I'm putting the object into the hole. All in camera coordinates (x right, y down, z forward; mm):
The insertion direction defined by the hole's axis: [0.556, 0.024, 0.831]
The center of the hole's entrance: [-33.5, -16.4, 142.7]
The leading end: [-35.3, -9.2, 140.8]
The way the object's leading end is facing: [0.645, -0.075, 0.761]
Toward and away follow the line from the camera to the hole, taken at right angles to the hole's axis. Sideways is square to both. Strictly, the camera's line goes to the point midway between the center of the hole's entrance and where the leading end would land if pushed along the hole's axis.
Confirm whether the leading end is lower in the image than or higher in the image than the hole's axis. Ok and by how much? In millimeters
7 mm lower

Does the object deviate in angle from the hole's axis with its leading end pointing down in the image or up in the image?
Up

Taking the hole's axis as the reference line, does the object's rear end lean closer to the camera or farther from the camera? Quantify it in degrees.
6° farther
